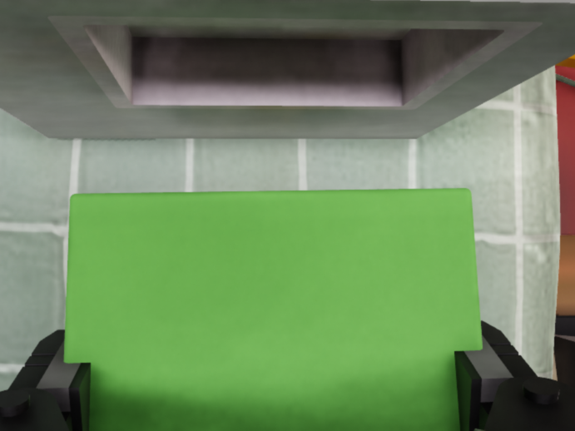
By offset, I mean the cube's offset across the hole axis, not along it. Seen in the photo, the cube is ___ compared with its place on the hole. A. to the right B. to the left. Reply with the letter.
B

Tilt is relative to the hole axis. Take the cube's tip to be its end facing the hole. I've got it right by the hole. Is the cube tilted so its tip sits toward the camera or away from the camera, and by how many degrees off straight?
Tip away from the camera, 8°

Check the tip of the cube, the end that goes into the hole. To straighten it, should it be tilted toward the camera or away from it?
Toward the camera

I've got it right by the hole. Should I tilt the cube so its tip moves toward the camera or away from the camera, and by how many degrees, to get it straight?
Tip toward the camera, 8°

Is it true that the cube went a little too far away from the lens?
Yes

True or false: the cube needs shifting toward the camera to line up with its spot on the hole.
True
